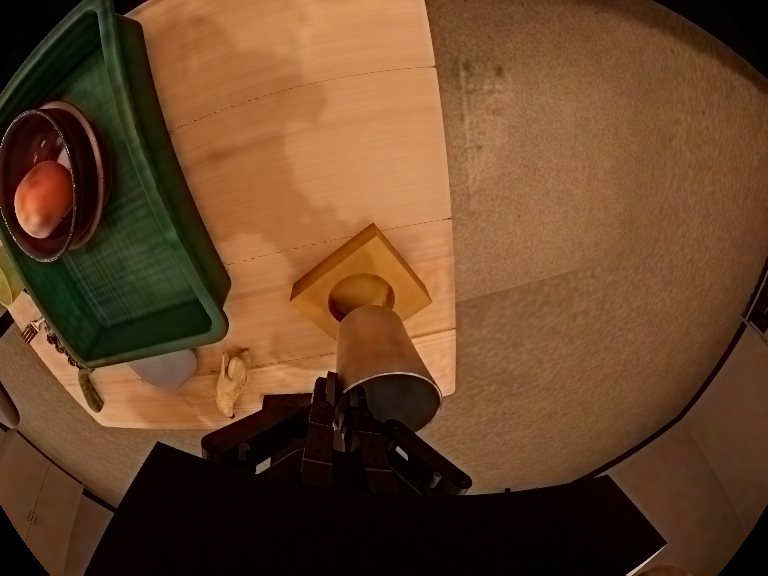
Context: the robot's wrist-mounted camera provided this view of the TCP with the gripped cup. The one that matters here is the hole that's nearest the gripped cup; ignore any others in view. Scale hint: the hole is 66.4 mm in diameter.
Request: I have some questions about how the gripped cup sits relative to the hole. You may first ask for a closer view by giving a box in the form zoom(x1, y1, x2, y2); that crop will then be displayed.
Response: zoom(230, 230, 510, 510)
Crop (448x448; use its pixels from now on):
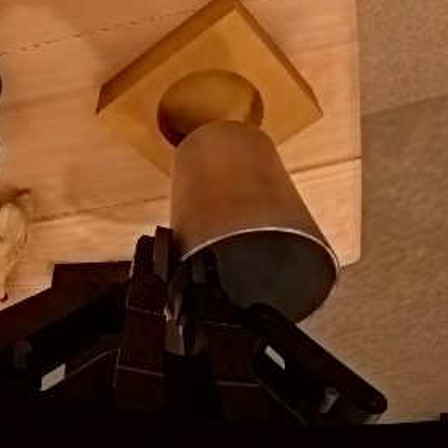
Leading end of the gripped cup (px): (224, 164)
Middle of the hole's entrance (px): (210, 115)
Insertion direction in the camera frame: [-0.13, -0.55, 0.83]
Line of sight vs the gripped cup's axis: 36°
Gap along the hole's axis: 36.9 mm
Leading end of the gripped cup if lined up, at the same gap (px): (215, 154)
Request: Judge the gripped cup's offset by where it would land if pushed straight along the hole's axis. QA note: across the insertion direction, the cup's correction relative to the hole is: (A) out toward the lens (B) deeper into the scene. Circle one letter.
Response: A
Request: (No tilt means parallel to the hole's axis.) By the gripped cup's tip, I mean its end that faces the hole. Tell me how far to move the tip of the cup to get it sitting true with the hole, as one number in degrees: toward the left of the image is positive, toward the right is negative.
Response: -2°
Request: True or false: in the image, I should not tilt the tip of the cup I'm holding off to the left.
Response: True
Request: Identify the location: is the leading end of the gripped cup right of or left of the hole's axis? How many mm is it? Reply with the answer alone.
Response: 4.3 mm right
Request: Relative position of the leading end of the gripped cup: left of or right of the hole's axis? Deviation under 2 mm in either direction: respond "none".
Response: Right
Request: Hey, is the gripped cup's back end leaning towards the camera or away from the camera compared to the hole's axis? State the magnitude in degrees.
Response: 6° towards
